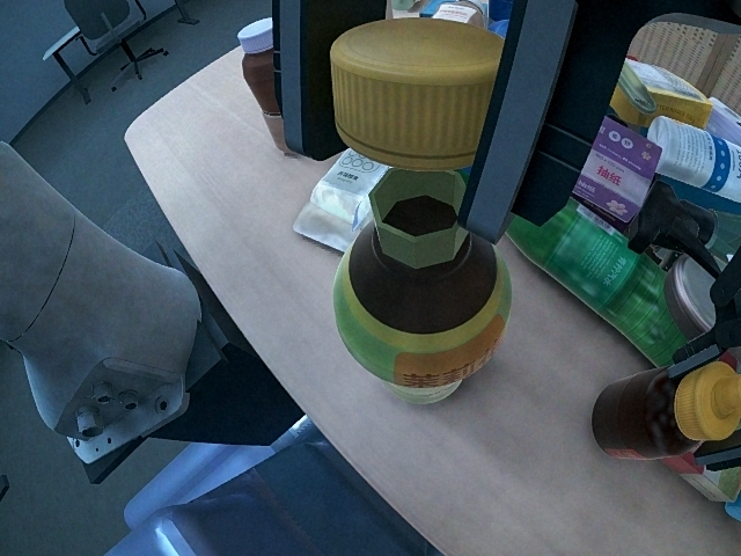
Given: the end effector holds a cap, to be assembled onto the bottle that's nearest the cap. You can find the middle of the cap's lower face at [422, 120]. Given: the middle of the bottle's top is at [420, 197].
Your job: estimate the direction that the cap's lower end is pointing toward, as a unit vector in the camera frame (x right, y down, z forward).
[0.07, 0.54, 0.84]
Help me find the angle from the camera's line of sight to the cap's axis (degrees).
58°
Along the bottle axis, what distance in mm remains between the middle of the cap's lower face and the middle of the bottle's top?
26 mm
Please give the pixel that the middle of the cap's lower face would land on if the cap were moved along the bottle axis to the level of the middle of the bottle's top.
[426, 206]
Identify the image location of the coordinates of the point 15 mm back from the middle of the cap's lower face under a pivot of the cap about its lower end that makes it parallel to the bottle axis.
[418, 49]
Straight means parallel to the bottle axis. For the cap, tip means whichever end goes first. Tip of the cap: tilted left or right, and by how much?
Left by 4°
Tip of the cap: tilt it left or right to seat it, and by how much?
Right by 4°
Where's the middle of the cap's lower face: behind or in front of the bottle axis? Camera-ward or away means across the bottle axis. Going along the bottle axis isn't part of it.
In front
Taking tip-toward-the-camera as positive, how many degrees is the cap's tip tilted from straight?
6 degrees
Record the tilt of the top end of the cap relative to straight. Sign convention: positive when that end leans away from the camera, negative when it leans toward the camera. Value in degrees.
6°
